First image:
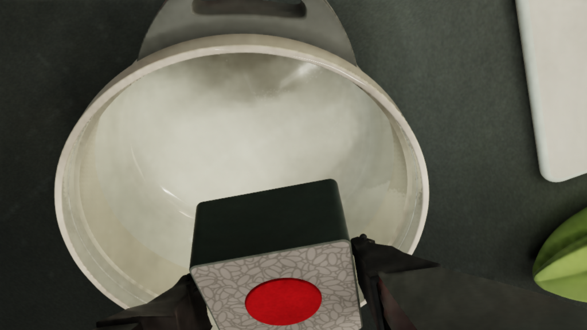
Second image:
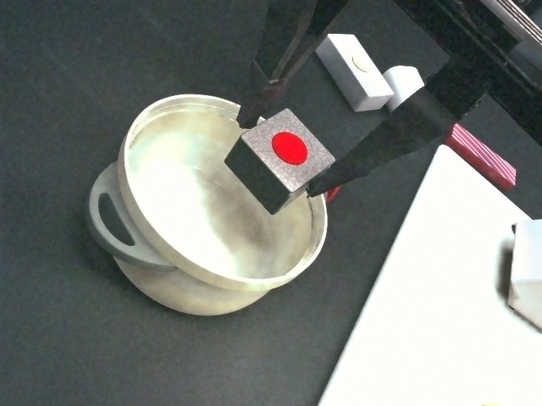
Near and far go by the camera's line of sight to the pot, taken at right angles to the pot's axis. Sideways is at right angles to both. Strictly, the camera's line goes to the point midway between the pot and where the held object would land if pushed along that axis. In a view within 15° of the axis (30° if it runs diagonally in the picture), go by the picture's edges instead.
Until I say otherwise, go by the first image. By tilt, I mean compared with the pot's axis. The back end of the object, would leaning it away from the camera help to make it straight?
No
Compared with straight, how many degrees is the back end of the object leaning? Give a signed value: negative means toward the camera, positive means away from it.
+6.7°
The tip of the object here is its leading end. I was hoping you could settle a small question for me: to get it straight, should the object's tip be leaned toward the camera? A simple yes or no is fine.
No
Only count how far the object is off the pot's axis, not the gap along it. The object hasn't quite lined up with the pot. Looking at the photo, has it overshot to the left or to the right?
It has overshot to the right.
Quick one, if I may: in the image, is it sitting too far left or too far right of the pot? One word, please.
right
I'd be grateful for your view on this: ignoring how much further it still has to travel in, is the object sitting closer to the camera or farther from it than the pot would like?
closer
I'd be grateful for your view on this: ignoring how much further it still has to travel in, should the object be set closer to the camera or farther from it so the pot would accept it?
farther
